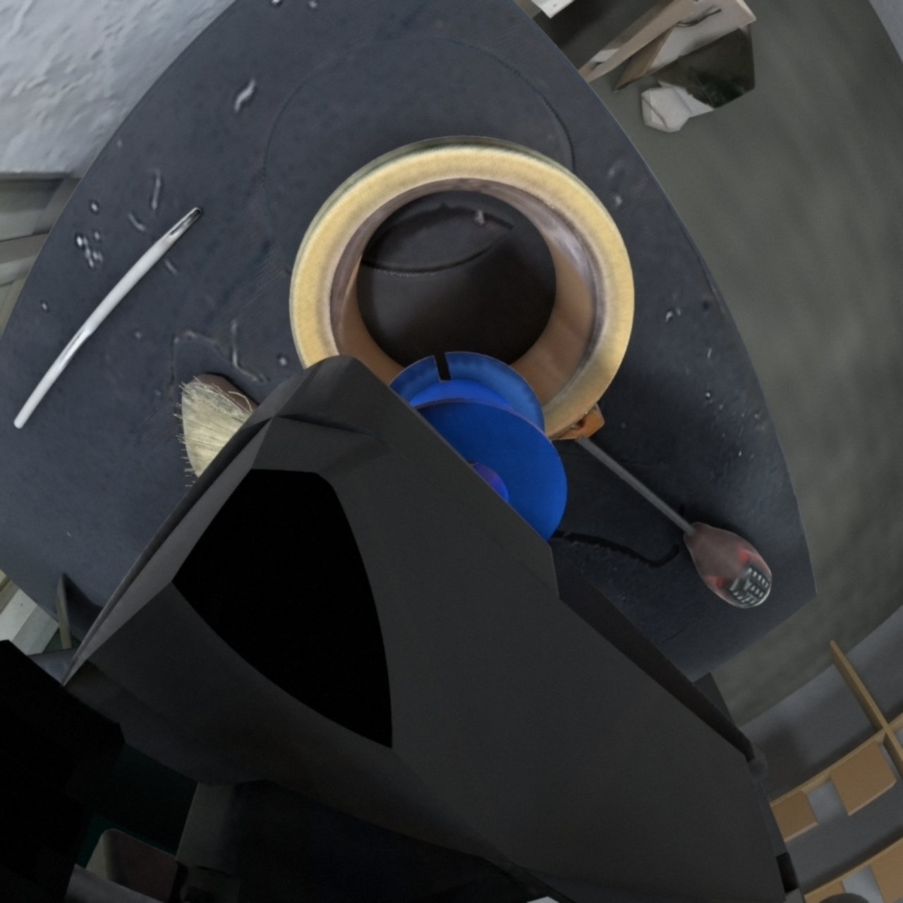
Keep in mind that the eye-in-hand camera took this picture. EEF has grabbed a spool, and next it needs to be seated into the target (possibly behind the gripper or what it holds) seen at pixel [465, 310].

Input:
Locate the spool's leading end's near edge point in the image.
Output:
(443, 352)
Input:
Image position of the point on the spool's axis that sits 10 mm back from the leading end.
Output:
(458, 450)
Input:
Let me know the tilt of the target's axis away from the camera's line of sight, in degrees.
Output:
11
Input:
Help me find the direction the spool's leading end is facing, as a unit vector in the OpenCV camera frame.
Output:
[0.01, -0.50, 0.87]
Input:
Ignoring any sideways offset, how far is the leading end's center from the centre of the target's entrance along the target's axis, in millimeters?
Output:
Hard to tell when looking along the axis: probably 9 to 23 mm. A side view would help.
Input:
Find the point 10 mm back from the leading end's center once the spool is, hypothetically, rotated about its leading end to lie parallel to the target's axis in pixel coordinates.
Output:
(460, 449)
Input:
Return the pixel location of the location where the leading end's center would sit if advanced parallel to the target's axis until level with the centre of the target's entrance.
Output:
(457, 416)
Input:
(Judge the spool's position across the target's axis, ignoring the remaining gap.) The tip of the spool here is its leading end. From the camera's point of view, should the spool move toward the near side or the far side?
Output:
Toward the near side.
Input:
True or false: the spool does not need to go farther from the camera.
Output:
True
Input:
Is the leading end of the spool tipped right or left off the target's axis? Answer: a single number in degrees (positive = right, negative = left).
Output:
3
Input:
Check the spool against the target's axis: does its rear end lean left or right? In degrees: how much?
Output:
3° left
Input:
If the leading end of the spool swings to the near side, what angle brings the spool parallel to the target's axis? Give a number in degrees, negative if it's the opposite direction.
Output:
-1
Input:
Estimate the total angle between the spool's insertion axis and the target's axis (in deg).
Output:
3
